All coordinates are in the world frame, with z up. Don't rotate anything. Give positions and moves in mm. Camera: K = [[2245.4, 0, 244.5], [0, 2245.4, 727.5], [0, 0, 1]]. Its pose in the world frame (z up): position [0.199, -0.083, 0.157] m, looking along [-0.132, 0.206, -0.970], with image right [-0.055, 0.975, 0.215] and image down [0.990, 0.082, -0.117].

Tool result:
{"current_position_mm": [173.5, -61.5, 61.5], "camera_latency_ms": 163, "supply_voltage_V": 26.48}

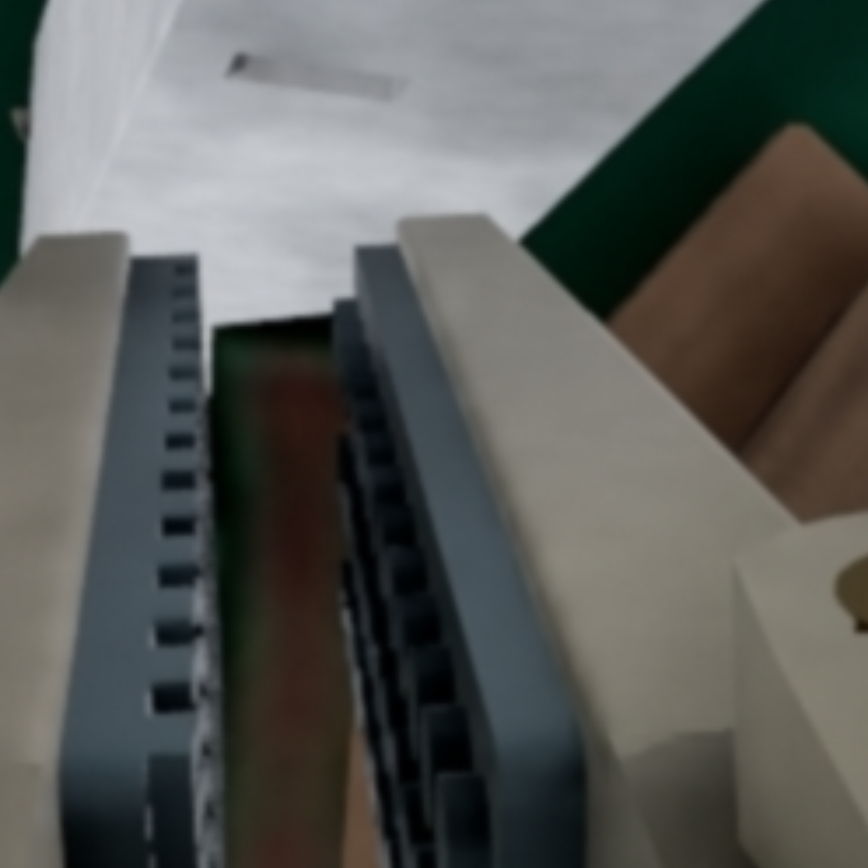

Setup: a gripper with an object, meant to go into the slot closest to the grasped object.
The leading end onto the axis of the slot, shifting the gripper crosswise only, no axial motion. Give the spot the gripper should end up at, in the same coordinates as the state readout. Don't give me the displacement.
[173.5, -61.1, 61.6]
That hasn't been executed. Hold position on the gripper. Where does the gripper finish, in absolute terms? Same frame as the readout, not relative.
[173.5, -61.5, 61.5]
